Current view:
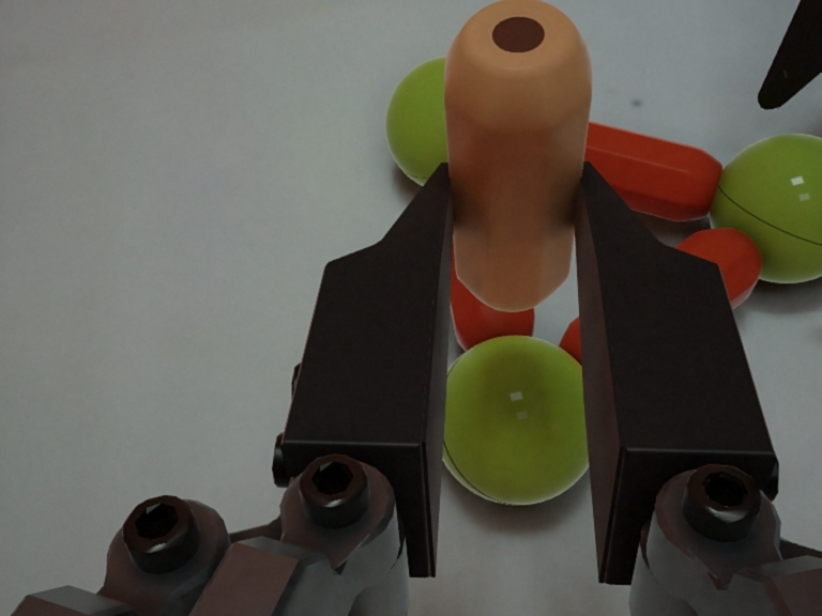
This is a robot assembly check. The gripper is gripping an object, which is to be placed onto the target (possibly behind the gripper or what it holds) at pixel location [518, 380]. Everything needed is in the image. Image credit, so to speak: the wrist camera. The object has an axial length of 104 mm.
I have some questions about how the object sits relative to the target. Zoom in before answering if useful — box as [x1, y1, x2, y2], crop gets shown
[380, 210, 660, 490]
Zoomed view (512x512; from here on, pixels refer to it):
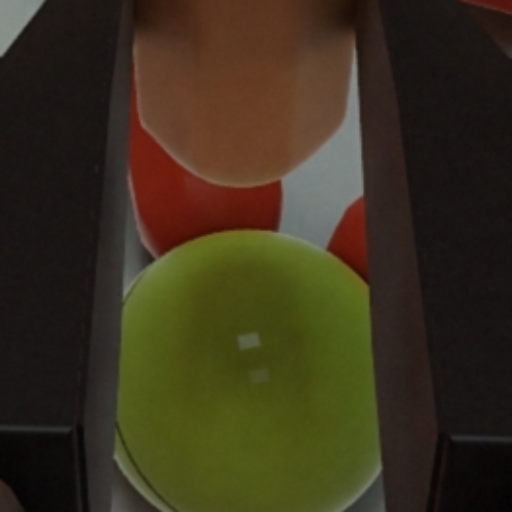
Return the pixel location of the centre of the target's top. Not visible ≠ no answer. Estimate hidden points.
x=253, y=312
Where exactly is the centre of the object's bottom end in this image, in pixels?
x=236, y=270
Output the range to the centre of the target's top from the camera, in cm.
16.6 cm
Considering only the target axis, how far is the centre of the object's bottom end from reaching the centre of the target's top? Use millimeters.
2.4 mm
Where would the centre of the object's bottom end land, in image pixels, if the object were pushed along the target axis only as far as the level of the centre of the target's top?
x=235, y=281
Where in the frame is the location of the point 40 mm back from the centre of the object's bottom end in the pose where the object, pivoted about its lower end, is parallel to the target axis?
x=248, y=37
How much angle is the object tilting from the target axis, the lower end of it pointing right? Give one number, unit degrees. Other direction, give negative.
1
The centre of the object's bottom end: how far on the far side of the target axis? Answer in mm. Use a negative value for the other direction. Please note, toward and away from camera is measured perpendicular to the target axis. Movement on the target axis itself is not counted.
3.5
